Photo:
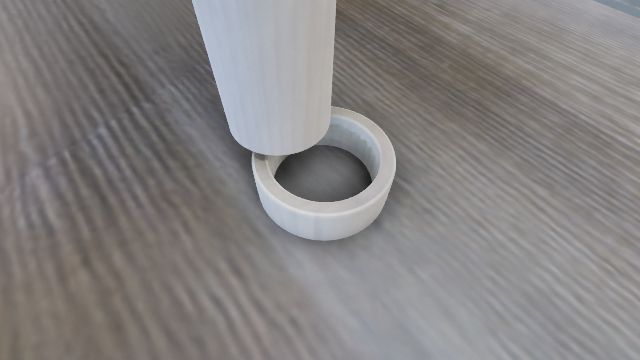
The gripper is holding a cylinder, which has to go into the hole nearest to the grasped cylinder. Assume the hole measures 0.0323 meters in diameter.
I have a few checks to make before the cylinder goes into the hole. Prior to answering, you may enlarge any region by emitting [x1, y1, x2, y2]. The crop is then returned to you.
[50, 0, 400, 350]
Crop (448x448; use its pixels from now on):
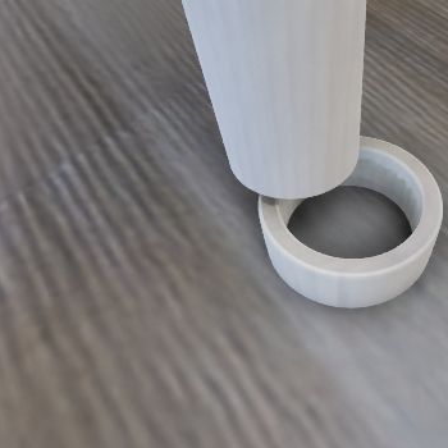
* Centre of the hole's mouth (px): (350, 195)
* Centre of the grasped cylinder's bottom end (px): (294, 151)
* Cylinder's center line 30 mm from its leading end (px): (280, 20)
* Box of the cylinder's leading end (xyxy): [229, 111, 358, 199]
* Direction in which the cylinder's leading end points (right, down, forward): [-0.02, 0.60, 0.80]
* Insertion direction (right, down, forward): [-0.02, 0.58, 0.81]
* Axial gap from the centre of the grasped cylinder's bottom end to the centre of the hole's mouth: 4 mm
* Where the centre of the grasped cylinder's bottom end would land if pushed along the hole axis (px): (296, 163)
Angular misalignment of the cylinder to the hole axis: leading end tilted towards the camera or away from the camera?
Towards
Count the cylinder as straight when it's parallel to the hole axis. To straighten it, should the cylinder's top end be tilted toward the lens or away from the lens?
Toward the lens, 2 degrees.
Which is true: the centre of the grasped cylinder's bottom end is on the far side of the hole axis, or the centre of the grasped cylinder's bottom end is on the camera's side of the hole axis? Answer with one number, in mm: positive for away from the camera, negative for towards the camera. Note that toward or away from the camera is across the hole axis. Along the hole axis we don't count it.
11
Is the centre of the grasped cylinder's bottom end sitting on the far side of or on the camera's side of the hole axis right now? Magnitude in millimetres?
Far side, 11 mm
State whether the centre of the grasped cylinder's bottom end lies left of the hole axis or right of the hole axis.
Left
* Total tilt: 2 degrees
